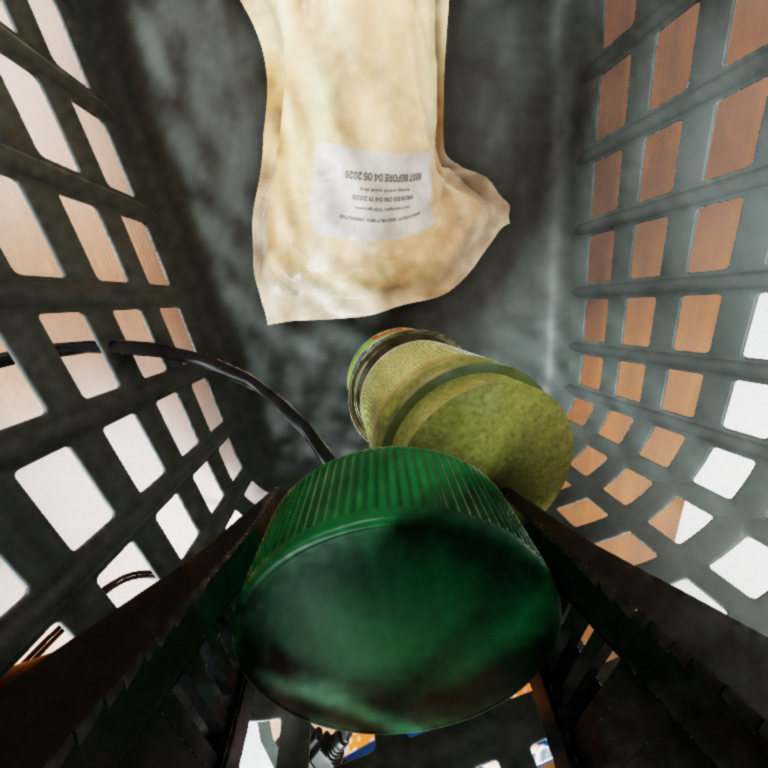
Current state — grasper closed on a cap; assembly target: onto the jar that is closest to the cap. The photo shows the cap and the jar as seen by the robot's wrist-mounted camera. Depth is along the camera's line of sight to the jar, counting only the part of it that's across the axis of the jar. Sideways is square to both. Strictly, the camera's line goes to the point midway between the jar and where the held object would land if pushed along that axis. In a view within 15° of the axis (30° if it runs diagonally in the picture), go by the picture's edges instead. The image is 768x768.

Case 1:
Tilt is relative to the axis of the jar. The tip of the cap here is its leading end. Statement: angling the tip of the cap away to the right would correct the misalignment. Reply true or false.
false
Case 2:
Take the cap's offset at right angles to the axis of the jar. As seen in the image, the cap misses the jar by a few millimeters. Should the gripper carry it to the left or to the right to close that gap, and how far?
To the right, 35.1 mm
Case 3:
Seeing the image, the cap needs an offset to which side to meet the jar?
The right
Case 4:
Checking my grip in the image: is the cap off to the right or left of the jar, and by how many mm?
Left, 35.1 mm
